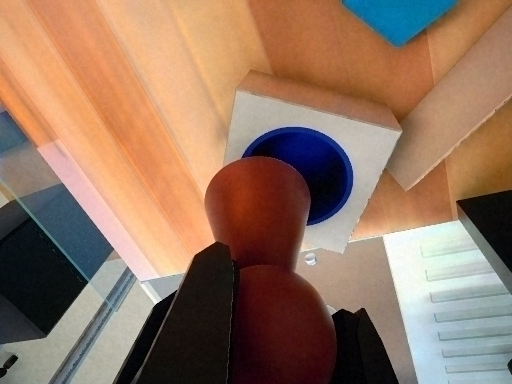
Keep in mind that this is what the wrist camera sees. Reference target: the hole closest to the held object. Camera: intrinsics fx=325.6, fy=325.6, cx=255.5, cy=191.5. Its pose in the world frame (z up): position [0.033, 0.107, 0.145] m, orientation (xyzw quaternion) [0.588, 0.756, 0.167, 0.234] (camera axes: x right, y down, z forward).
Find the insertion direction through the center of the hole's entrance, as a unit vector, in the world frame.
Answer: [0.00, 0.00, -1.00]

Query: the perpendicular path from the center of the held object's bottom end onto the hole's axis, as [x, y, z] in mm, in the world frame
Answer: [-4.6, 11.8, 0.0]

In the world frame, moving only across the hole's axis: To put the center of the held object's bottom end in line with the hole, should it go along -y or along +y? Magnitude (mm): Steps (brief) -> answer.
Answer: Move right ≈ 12.1 mm, along [-0.07, 1.00, 0.00]
Move to the far side ≈ -3.8 mm, along [1.00, 0.07, 0.00]
y: 12.1 × 1.0 + -3.8 × 0.07 = 11.8 mm
Final answer: +y, 11.8 mm

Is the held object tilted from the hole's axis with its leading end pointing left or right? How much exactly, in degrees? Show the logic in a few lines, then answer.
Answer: Leading end at (257,202)
50 mm back along its center line: (264,317)
If it were straight, that would be at (225,316)
The difference has a component of 38.0 px right
At about 4.13 px/mm, that's 38.0 / 4.13 = 9.2 mm
Its rear end leans asin(9.2 / 50) = 11° that way, so its leading end points left
Final answer: left, 11°

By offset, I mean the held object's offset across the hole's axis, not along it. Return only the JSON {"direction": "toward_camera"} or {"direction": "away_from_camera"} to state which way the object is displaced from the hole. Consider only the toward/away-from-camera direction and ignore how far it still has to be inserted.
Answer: {"direction": "away_from_camera"}

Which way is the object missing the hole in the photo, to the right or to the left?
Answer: It's missing it to the left.

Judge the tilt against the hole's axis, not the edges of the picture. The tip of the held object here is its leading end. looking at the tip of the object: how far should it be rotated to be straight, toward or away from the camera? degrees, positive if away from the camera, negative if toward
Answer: -2°

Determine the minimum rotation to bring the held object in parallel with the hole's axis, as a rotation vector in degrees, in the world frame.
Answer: [10, 3, 0]
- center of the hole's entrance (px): (293,181)
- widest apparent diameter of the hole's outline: 105 px
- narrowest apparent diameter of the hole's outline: 90 px
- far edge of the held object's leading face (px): (251,242)
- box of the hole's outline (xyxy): [243, 132, 347, 222]
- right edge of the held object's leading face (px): (308,207)
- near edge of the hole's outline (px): (304,133)
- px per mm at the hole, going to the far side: 2.2
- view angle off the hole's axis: 30°
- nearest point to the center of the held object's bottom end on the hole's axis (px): (291,200)
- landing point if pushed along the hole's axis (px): (262,183)
